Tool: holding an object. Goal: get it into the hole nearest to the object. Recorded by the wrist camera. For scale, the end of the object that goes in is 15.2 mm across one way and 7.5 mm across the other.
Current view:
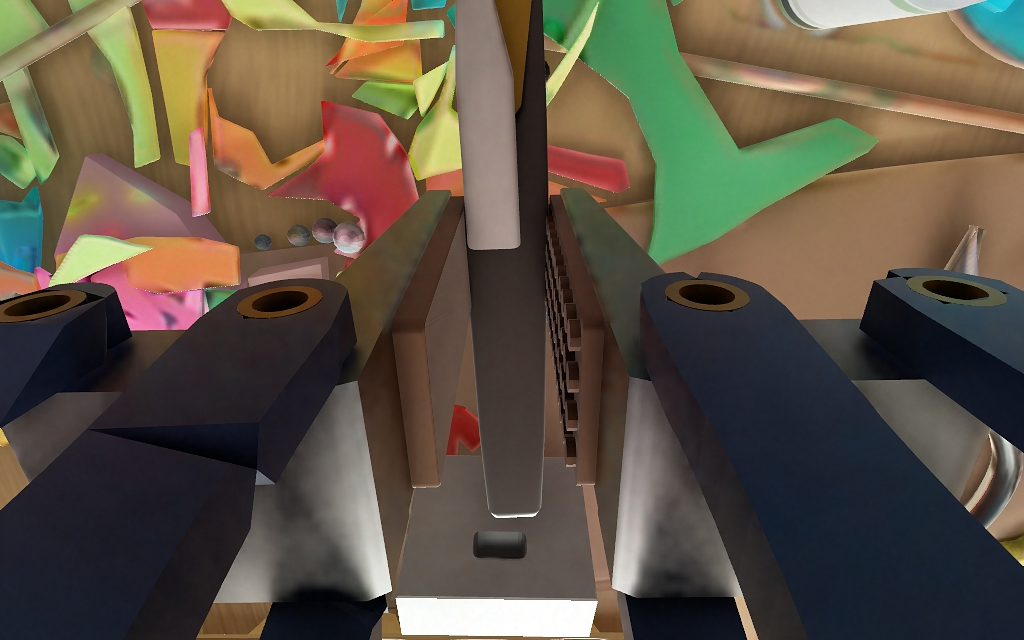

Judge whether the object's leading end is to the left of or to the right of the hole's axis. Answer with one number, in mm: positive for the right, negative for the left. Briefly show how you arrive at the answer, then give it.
Leading end at [514, 507], hole at [499, 544]
Gap along the axis ≈ 24.7 mm
Pushed straight in, it lands at [511, 556]
Its miss has a component of 12.3 px to the right
Scale that way ≈ 3.17 px/mm
Offset = 12.3 / 3.17 = 3.9 mm
Answer: 3.9

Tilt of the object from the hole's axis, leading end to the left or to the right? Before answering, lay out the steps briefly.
Leading end at [514, 507]
50 mm back along its center line: [510, 391]
If it were straight, that would be at [522, 375]
The difference has a component of 11.2 px to the left
At about 4.35 px/mm, that's 11.2 / 4.35 = 2.6 mm
Its back end leans asin(2.6 / 50) = 3° that way, so its leading end points to the right
Answer: Right

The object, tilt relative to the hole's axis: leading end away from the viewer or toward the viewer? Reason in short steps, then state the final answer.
Leading end at [514, 507]
50 mm back along its center line: [510, 391]
If it were straight, that would be at [522, 375]
The difference has a component of 16.0 px toward the viewer
At about 2.92 px/mm, that's 16.0 / 2.92 = 5.5 mm
Its back end leans asin(5.5 / 50) = 6° that way, so its leading end points away from the viewer
Answer: Away

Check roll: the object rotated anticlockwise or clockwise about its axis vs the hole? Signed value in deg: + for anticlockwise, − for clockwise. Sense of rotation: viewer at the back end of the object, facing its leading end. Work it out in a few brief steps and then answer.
Across its leading end, its midline runs from [491, 508] to [538, 506]
Matched to the hole, that would run from [491, 507] to [538, 507]
So it's rolled about 1° anticlockwise
Answer: 1

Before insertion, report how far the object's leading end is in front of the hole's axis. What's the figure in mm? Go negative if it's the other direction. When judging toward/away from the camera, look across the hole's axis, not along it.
3.7

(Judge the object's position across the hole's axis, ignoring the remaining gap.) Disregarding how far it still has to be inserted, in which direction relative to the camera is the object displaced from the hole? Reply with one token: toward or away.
toward

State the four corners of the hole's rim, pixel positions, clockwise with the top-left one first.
[473, 531], [526, 531], [527, 558], [472, 558]

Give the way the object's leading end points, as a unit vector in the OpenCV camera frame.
[0.02, 0.75, 0.66]
